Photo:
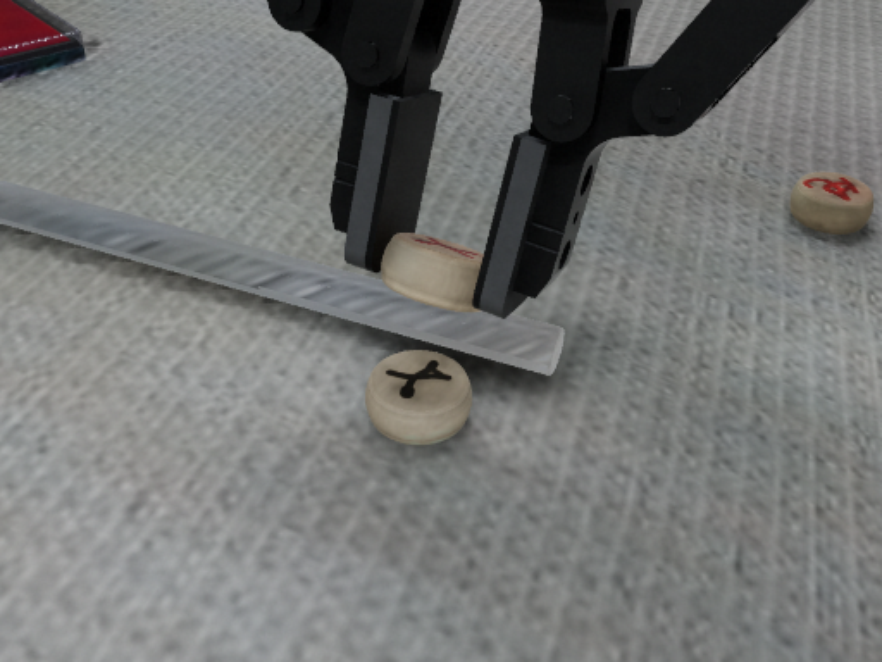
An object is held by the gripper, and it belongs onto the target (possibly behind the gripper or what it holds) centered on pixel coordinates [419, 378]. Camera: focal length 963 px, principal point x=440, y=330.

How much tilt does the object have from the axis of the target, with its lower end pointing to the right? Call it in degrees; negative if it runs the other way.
-14.0

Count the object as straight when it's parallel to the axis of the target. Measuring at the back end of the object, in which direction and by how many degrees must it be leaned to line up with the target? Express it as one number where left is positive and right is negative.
+14.0°

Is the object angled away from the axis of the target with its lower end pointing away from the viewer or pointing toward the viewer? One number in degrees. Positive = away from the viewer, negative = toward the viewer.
-23.6

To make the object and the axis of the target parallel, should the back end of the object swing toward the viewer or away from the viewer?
Toward

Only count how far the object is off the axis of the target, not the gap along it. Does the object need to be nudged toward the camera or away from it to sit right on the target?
Away from it

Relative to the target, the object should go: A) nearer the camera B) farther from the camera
B
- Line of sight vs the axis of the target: 50.1 deg
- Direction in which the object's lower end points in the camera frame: [-0.27, 0.94, 0.22]
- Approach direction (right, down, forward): [-0.03, 0.80, 0.60]
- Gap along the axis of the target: 24.3 mm
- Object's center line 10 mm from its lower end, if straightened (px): x=433, y=257
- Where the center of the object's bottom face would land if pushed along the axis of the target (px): x=429, y=382
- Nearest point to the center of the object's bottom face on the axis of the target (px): x=421, y=292
